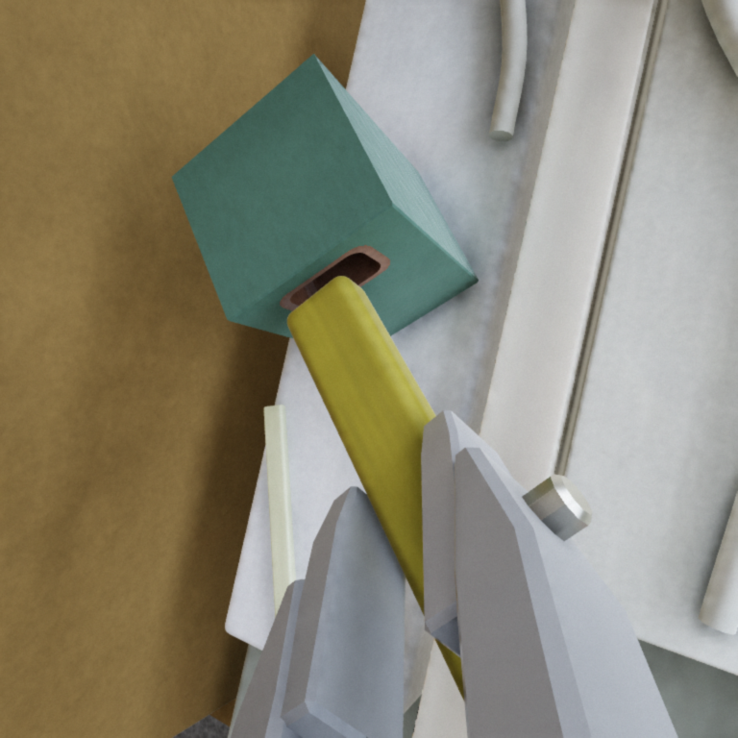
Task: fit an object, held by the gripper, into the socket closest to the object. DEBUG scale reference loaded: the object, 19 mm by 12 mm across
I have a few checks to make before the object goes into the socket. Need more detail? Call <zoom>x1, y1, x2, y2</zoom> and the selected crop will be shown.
<zoom>120, 120, 570, 570</zoom>
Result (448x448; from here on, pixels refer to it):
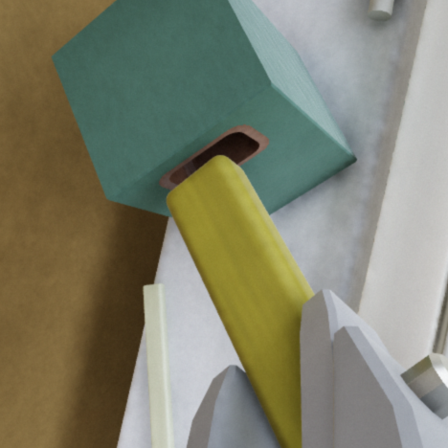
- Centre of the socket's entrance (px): (215, 162)
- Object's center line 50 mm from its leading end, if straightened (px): (287, 370)
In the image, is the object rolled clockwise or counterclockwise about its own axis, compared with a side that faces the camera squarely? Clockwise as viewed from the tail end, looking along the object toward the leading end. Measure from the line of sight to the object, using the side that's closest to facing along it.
Counterclockwise
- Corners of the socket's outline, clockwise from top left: (163, 179), (236, 128), (264, 146), (196, 191)
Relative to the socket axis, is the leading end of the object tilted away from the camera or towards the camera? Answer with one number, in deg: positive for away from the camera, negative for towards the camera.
+11
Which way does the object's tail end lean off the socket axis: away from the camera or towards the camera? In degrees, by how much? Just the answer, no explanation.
Towards, 11 deg
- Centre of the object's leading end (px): (201, 180)
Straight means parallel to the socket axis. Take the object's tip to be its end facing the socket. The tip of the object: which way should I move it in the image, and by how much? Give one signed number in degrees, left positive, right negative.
-3°
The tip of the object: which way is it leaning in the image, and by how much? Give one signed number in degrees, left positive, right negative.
3°
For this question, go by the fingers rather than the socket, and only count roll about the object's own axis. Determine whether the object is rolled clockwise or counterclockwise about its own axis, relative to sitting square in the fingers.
Clockwise
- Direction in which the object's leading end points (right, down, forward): [-0.41, -0.78, 0.48]
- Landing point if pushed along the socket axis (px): (192, 159)
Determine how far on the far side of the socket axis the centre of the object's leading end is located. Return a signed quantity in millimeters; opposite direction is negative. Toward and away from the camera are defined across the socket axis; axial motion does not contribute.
-6.6
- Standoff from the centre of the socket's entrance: 6.0 mm
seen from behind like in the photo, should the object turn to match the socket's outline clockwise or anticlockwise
anticlockwise
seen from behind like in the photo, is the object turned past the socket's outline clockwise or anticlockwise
clockwise
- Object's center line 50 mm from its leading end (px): (294, 357)
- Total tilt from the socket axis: 11 deg
